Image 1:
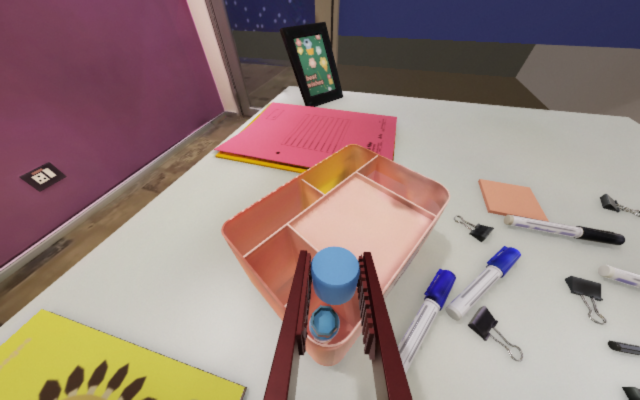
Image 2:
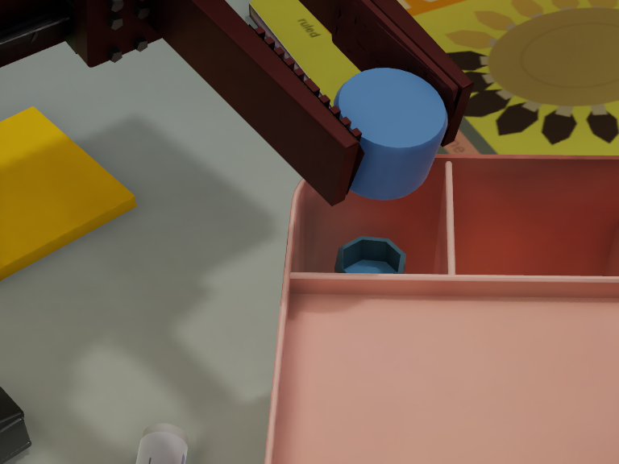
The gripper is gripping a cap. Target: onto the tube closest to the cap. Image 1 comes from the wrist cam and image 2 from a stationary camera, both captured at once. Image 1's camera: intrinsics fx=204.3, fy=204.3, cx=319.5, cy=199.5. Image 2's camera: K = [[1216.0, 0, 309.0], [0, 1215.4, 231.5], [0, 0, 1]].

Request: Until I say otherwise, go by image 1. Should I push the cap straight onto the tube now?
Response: Not yet. Tilt the cap's top 12 deg down in the image, pivoting on its lower end. Shift the cap 6 mm left and 8 mm down in the image. Then push it straight on.

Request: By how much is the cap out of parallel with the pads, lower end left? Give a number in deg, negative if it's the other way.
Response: 0

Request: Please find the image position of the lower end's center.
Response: [334, 286]

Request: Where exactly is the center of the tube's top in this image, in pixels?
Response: [324, 319]

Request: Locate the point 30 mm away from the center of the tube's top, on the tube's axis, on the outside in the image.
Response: [325, 307]

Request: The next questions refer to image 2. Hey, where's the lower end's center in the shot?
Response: [377, 163]

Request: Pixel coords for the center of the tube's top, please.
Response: [370, 260]

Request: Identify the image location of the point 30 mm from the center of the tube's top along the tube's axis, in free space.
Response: [371, 181]

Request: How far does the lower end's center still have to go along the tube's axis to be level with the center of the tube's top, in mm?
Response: 45 mm

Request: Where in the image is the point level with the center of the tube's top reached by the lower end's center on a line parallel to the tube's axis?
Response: [375, 285]

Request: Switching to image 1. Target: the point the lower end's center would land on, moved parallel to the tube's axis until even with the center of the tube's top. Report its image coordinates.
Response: [331, 307]
